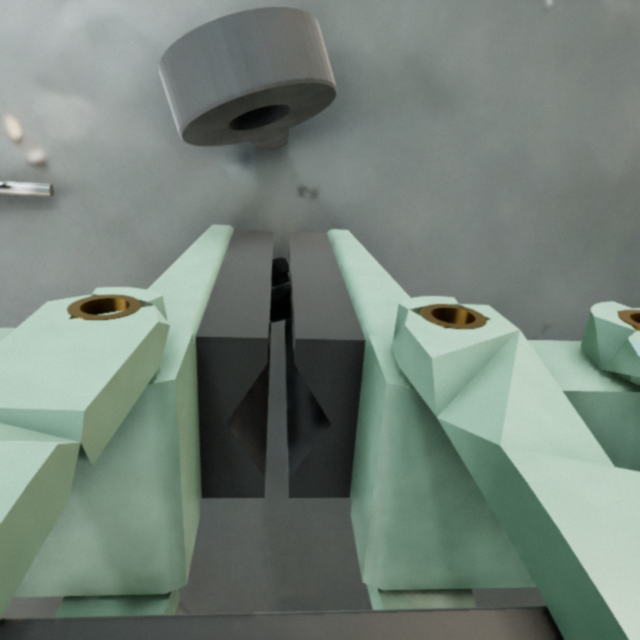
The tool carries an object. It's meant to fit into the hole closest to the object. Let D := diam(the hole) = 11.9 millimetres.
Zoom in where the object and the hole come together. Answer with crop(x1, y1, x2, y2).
crop(80, 80, 420, 420)
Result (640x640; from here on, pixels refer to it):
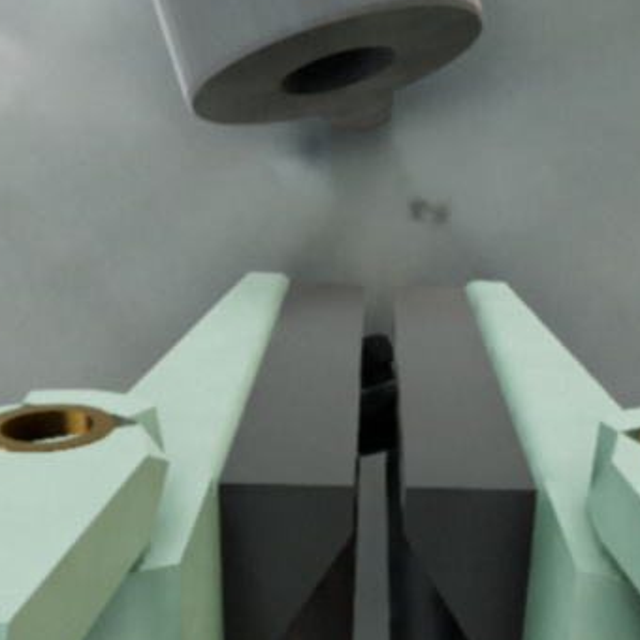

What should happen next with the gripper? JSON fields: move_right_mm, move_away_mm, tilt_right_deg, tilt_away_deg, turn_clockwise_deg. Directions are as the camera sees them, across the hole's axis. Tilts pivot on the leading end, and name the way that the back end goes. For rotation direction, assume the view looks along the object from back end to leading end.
{"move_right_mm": 5.4, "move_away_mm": -1.7, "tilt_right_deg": -1, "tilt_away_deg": 2, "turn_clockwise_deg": 0}

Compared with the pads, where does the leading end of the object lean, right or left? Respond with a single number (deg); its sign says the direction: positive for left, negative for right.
19.1
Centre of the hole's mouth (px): (338, 71)
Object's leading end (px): (362, 338)
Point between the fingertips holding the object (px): (375, 390)
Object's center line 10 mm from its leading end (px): (391, 431)
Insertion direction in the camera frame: [-0.28, -0.95, -0.12]
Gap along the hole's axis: 0.0252 m
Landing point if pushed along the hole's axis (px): (286, 91)
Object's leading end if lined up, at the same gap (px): (413, 322)
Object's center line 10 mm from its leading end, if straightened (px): (391, 431)
